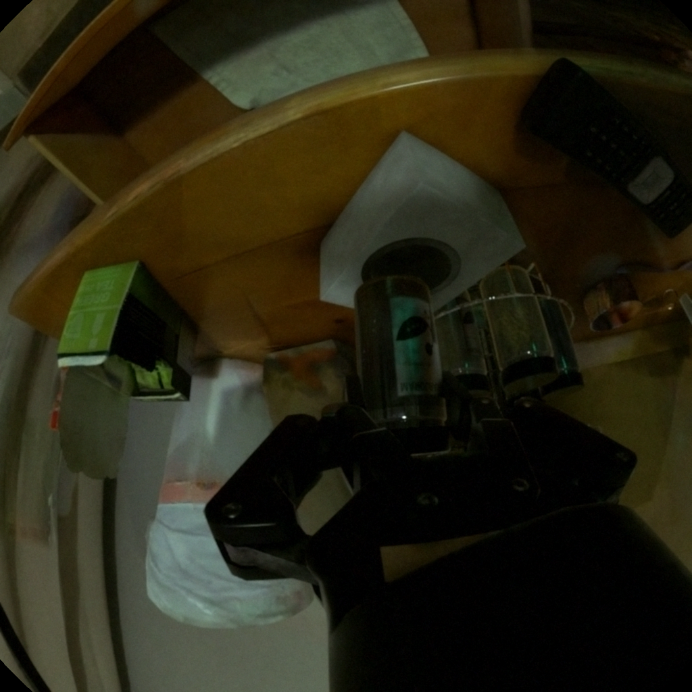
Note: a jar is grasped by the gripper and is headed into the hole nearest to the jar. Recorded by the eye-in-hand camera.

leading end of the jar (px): x=391, y=293
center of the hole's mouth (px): x=411, y=272
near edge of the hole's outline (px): x=408, y=245
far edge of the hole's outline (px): x=414, y=294
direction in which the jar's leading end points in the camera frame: [-0.04, -0.93, 0.35]
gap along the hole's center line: 8.4 mm
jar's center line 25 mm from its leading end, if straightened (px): x=395, y=331
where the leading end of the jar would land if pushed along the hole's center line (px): x=389, y=281

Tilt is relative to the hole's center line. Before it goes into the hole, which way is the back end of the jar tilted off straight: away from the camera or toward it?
The back end is tilted 4° away from the camera.

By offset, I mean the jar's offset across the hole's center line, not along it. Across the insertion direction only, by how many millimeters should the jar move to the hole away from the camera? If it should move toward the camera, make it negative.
-5.7 mm
